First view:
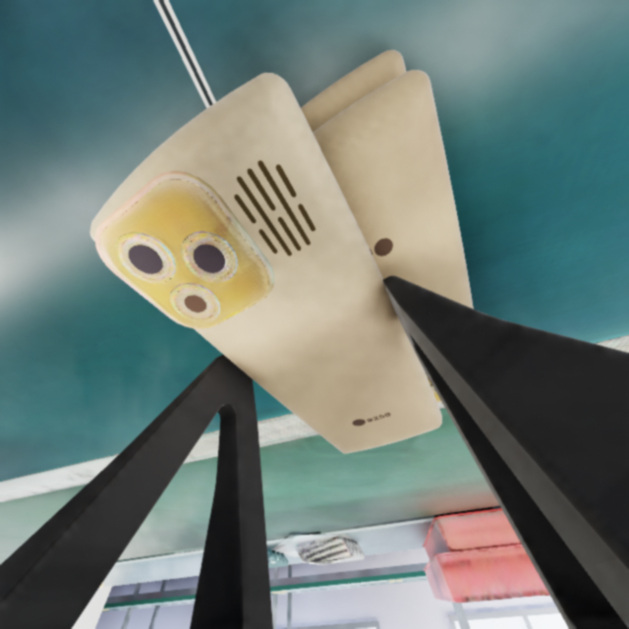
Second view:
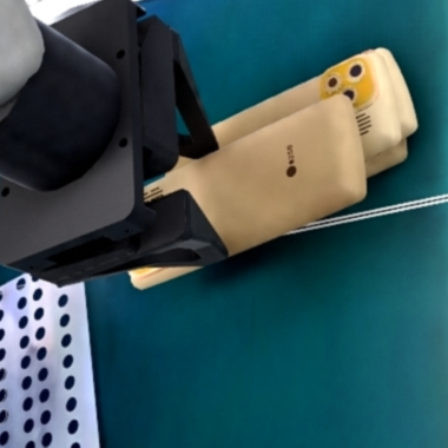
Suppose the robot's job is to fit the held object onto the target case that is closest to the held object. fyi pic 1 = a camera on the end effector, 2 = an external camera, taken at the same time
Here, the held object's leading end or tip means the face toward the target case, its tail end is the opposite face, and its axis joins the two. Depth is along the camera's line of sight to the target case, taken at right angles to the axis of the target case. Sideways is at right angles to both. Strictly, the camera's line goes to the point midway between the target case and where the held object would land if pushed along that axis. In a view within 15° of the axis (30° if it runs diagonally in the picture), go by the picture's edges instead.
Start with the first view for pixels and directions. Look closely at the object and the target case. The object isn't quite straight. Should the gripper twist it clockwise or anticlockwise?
anticlockwise
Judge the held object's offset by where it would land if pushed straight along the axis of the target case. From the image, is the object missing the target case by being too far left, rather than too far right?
Yes
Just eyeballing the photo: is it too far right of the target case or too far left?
It's too far left.
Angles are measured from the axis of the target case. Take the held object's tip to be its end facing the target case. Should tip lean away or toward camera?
toward
